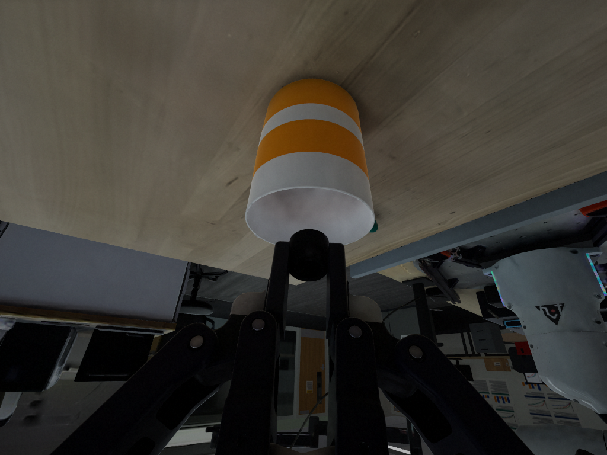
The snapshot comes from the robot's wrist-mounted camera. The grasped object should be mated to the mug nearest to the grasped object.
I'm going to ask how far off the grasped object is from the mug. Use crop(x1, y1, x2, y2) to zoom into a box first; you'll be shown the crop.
crop(220, 90, 450, 320)
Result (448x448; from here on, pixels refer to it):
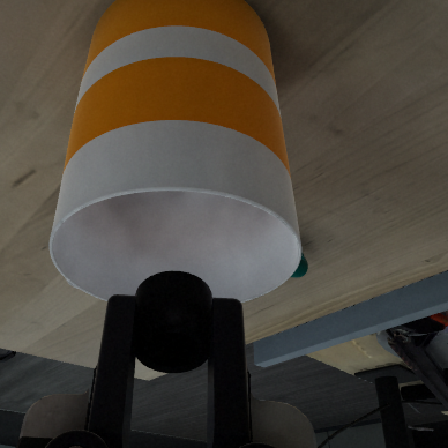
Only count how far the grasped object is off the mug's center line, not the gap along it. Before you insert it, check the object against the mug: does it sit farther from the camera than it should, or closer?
Closer
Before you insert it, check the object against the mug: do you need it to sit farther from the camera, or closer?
Farther
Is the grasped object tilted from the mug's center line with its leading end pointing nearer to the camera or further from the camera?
Further
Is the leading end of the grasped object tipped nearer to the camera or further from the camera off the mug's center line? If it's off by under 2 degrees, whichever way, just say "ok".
Further
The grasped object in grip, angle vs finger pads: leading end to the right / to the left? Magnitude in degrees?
0 degrees
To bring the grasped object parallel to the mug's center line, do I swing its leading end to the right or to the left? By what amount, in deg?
0 degrees
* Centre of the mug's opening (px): [174, 261]
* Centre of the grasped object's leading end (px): [173, 299]
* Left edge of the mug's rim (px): [55, 259]
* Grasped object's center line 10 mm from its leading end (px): [172, 327]
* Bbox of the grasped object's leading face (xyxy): [135, 271, 212, 324]
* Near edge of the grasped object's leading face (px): [174, 270]
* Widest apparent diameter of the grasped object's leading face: 77 px
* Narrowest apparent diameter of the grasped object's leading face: 54 px
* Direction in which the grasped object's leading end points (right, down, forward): [0.04, -0.67, 0.74]
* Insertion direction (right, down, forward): [0.03, -0.88, 0.47]
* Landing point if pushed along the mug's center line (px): [174, 248]
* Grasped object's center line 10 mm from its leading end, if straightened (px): [172, 335]
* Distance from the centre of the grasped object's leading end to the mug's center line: 7.6 mm
